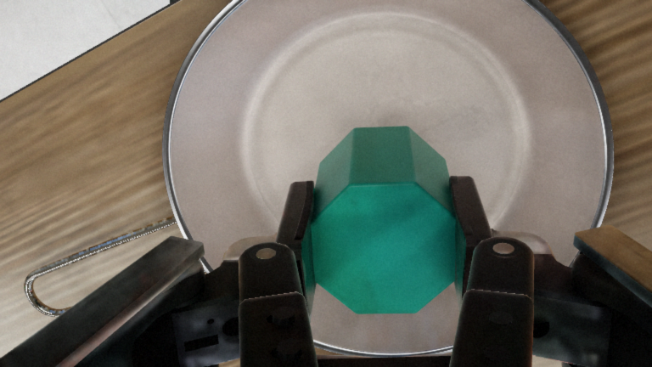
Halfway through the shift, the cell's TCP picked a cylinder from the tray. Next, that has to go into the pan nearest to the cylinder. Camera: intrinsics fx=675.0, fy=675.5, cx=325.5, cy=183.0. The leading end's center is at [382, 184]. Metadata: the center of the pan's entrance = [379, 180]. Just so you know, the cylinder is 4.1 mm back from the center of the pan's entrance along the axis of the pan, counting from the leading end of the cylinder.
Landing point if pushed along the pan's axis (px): [383, 178]
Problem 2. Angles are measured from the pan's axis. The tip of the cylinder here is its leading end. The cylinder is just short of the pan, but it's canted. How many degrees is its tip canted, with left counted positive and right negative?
+3°
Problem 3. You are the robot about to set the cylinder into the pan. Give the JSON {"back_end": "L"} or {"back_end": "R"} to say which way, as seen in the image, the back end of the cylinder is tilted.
{"back_end": "R"}
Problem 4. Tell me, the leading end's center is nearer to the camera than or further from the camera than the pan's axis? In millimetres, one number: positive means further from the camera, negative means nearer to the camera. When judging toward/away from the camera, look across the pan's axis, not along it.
-0.6
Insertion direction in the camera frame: [0.12, -0.42, 0.90]
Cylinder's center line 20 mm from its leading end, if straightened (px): [379, 215]
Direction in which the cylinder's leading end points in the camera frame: [0.07, -0.42, 0.91]
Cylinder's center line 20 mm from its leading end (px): [383, 215]
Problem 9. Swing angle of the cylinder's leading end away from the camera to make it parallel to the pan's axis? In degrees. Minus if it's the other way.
-1
